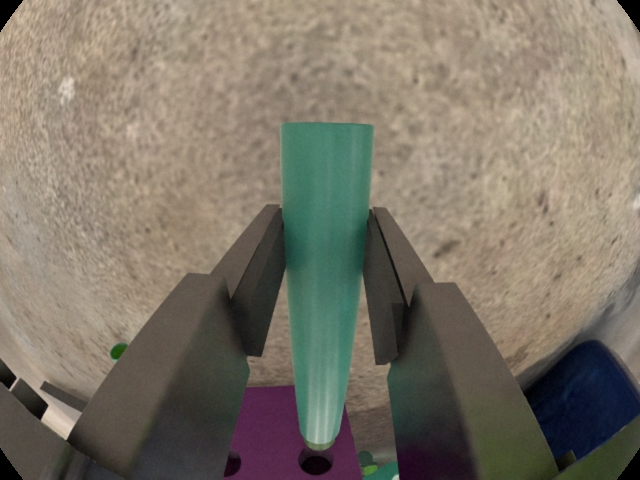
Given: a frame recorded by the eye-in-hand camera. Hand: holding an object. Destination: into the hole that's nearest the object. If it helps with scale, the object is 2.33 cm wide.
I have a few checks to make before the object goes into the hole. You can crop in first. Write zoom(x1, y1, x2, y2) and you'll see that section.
zoom(230, 350, 360, 480)
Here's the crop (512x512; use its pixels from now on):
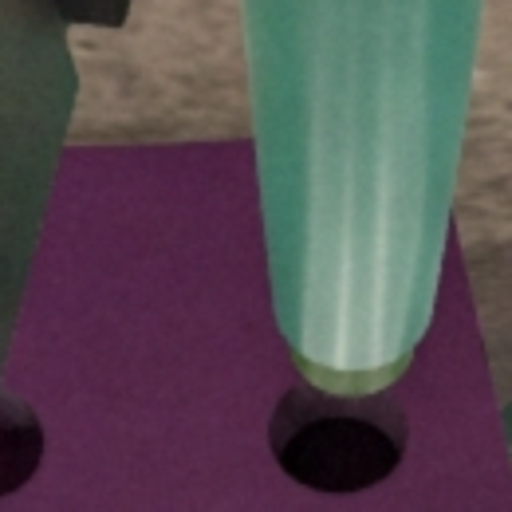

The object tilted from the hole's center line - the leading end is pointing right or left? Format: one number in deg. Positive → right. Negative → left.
-0.8

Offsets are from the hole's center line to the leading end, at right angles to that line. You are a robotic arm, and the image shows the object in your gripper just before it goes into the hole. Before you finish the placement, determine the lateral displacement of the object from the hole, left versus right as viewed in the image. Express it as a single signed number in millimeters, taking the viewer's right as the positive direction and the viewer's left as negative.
+3 mm

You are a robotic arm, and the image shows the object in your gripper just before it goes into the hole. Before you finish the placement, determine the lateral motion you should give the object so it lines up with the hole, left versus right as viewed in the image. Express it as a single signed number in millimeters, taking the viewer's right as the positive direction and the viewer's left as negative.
-3 mm

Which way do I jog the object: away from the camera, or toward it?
toward

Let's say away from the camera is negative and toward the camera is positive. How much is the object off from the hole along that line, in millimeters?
-8 mm

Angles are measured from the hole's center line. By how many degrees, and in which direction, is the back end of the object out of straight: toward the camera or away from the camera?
2.2°, away from the camera

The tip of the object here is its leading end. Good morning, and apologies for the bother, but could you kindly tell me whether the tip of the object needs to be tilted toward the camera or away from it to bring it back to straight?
Away
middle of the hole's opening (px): (338, 432)
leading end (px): (351, 344)
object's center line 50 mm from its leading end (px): (355, 205)
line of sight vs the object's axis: 21.5°
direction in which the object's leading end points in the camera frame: [-0.01, 0.90, 0.43]

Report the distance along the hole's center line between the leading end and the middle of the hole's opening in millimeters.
Hard to tell from nearly end-on: about 24 to 46 mm. A look from the side would settle it.
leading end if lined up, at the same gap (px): (335, 387)
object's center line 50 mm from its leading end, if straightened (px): (351, 218)
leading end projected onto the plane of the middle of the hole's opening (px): (351, 394)
